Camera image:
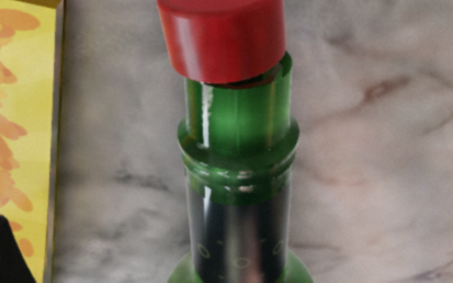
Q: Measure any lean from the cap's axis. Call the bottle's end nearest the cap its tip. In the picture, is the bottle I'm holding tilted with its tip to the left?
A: No

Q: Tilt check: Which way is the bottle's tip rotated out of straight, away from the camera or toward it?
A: The tip is rotated 4° away from the camera.

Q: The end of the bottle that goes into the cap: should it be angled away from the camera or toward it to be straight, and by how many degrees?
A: Toward the camera, 4°

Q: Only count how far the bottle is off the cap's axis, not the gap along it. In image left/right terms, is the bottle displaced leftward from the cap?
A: No
